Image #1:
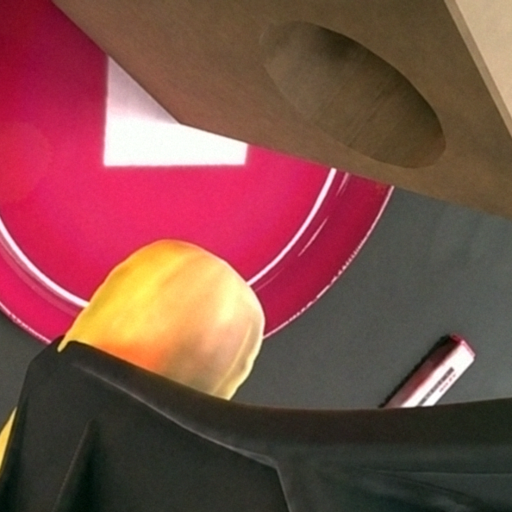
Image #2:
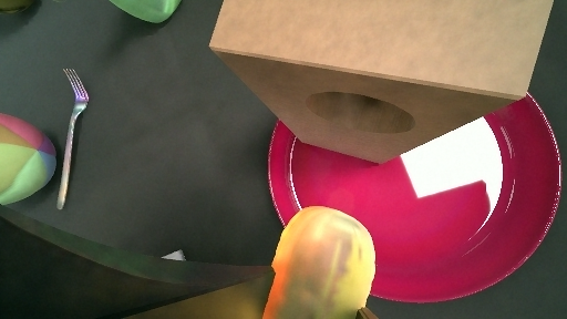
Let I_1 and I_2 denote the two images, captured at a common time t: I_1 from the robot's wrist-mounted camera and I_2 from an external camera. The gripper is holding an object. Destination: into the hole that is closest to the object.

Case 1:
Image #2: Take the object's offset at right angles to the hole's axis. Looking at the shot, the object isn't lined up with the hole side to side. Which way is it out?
Right
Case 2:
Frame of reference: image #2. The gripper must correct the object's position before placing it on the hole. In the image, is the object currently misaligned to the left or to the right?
To the right
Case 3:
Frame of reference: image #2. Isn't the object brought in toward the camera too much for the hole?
No
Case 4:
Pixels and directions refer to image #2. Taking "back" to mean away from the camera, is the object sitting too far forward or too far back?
too far back
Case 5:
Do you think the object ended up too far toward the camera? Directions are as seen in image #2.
No
